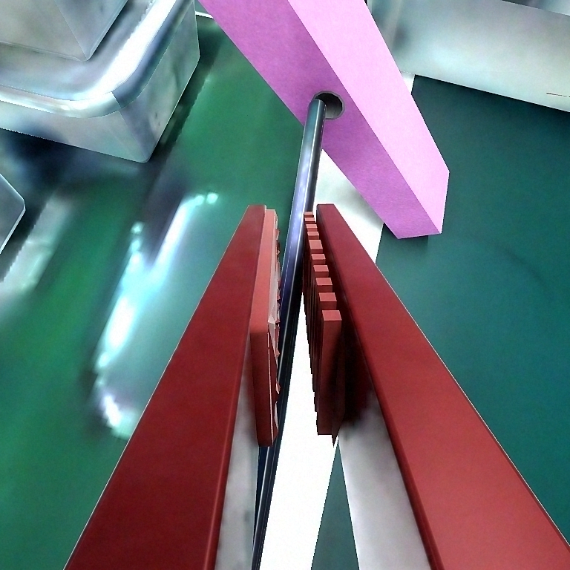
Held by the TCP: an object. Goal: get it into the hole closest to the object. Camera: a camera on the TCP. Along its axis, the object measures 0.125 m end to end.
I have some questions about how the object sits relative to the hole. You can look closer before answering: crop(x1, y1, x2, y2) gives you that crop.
crop(250, 20, 390, 160)
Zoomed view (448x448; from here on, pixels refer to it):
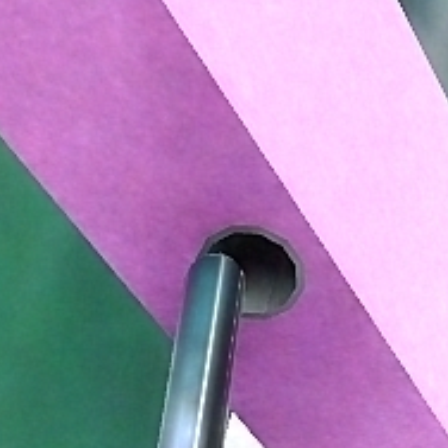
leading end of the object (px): (216, 271)
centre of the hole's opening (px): (249, 274)
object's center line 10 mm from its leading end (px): (204, 354)
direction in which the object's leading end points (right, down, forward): [0.14, -0.93, 0.33]
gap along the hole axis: 2.2 mm
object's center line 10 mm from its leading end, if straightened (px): (191, 353)
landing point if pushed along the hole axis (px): (221, 254)
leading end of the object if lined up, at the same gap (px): (244, 291)
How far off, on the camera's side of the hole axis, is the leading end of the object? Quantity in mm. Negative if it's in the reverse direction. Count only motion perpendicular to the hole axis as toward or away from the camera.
1.3
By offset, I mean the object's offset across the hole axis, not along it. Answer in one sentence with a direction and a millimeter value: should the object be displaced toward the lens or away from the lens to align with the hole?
It should be displaced 1.3 mm away from the lens.
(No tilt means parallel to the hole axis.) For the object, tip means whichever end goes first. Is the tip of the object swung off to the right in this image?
No.
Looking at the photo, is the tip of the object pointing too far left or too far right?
It's pointing too far left.
